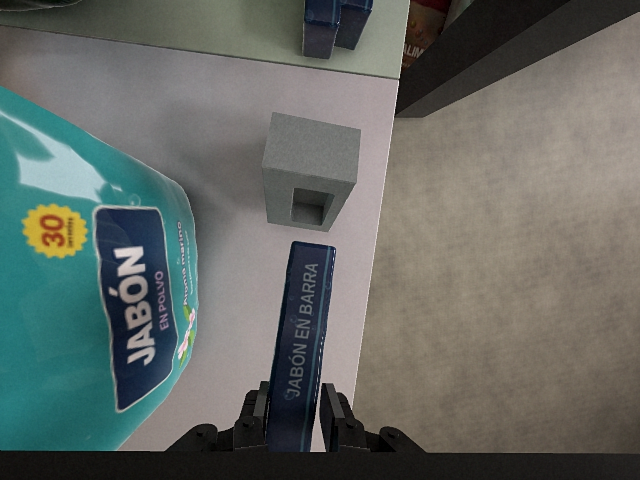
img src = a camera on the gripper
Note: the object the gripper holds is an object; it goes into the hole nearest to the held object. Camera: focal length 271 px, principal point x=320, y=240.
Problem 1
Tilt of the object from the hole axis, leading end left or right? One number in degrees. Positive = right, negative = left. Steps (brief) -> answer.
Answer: Leading end at x=310, y=247
50 mm back along its center line: x=299, y=319
If it were straight, that would be at x=300, y=320
The difference has a component of 0.9 px left
At about 1.49 px/mm, that's 0.9 / 1.49 = 0.6 mm
Its tail end leans asin(0.6 / 50) = 1° that way, so its leading end points right
Final answer: 1
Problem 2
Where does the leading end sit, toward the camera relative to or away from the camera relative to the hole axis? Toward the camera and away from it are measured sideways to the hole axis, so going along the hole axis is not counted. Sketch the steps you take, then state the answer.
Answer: Leading end at x=310, y=247, hole at x=309, y=209
Gap along the axis ≈ 37.1 mm
Pushed straight in, it lands at x=316, y=200
Its miss has a component of 9.8 px toward the camera
Scale that way ≈ 0.53 px/mm
Offset = 9.8 / 0.53 = 18.5 mm
Final answer: toward
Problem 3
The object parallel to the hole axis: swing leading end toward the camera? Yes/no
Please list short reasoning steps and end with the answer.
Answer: If it were straight, the object would be seen about 74° from end-on
It's seen about 84° from end-on
Its tail end leans 84 - 74 = 10° away from the camera, so its leading end points toward the camera
Final answer: no
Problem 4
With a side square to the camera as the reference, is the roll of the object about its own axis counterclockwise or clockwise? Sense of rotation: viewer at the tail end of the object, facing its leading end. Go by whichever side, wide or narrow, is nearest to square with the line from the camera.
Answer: clockwise
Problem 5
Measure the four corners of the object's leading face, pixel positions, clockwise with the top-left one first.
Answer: x=292, y=238, x=337, y=245, x=323, y=253, x=290, y=249
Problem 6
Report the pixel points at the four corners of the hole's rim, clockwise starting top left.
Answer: x=293, y=186, x=336, y=194, x=321, y=226, x=289, y=220
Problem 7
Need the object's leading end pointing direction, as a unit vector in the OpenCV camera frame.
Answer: [0.14, -0.98, 0.14]
